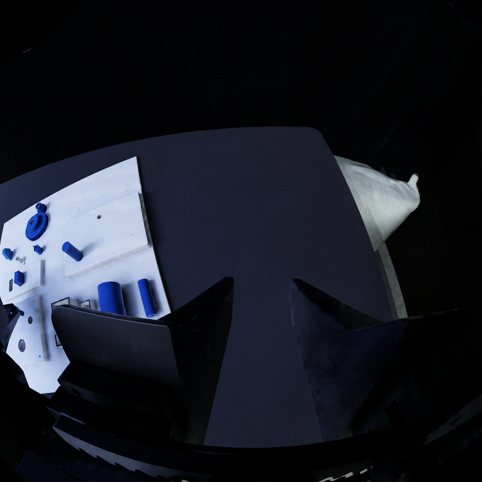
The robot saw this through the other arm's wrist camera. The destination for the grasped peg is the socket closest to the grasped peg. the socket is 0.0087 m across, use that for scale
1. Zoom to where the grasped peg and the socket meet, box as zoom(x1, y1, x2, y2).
zoom(0, 260, 100, 360)
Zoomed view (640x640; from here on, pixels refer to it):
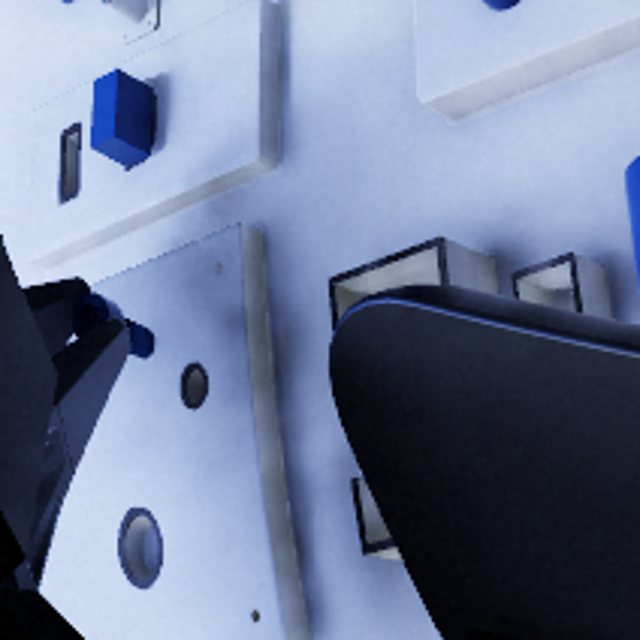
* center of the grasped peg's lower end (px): [143, 343]
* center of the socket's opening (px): [193, 386]
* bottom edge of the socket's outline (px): [191, 402]
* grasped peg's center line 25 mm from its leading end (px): [95, 322]
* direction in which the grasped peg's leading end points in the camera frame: [-0.35, 0.46, 0.82]
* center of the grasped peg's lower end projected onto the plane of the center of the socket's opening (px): [184, 356]
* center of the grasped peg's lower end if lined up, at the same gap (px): [152, 373]
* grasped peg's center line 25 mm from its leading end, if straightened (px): [73, 318]

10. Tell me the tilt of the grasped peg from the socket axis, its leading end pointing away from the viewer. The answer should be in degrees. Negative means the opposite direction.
+20

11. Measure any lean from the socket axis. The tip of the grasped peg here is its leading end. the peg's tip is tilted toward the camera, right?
no

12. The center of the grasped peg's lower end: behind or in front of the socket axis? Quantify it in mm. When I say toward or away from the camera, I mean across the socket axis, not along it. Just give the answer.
behind, 6.3 mm
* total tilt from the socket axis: 20 deg
